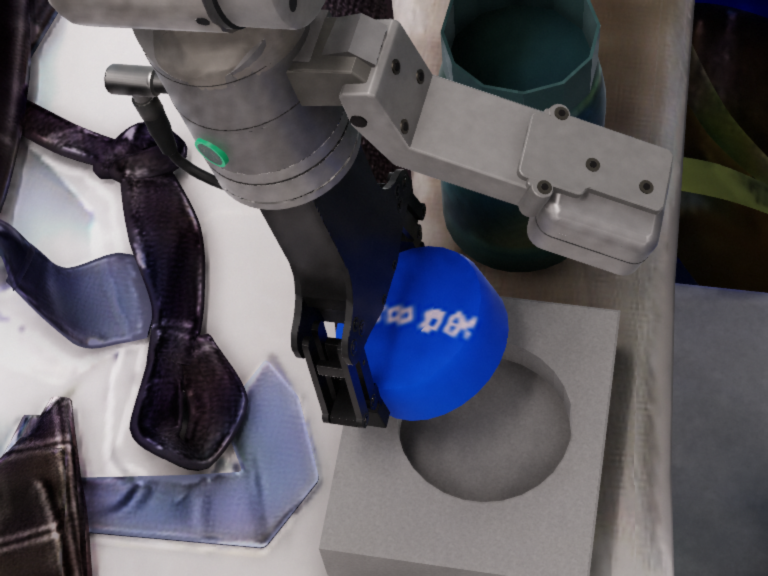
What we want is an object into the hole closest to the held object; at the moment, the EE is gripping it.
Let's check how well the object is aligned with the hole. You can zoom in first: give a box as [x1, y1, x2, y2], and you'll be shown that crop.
[260, 140, 680, 560]
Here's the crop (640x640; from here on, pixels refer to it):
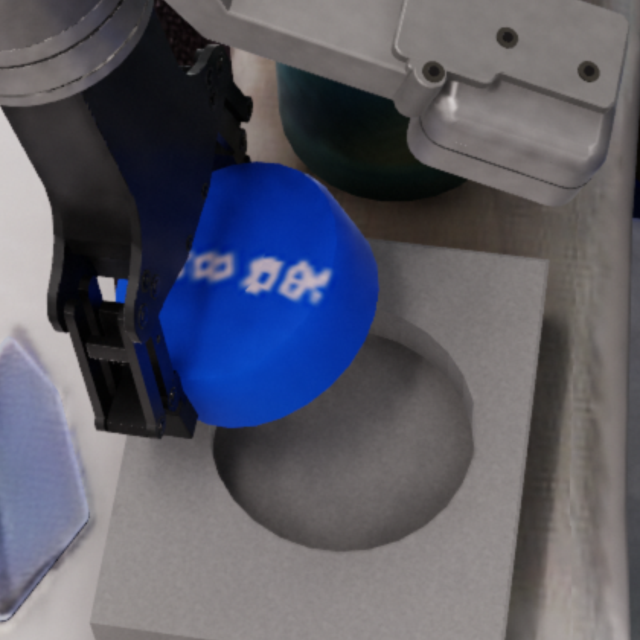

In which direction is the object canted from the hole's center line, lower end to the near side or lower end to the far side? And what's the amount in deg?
near side, 8°

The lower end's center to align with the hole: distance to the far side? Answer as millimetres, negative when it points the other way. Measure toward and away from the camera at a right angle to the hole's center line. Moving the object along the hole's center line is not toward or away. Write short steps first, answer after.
Lower end at x=264, y=314, hole at x=342, y=424
Gap along the axis ≈ 20.9 mm
Pushed straight in, it lands at x=267, y=345
Its miss has a component of 84.6 px to the far side
Scale that way ≈ 3.1 px/mm
Offset = 84.6 / 3.1 = 27.3 mm
=> -27.3

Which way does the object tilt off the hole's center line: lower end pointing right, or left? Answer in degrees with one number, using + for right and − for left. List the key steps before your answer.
Lower end at x=264, y=314
30 mm back along its center line: x=216, y=262
If it were straight, that would be at x=259, y=267
The difference has a component of 42.8 px left
At about 3.57 px/mm, that's 42.8 / 3.57 = 12.0 mm
Its top leans asin(12.0 / 30) = 24° that way, so its lower end points right
=> 24

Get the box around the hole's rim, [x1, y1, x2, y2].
[209, 304, 476, 551]

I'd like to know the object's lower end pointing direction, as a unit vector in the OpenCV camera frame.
[0.47, 0.51, 0.72]

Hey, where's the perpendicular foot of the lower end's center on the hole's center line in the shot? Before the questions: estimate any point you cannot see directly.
x=341, y=395

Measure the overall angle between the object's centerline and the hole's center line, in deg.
25°
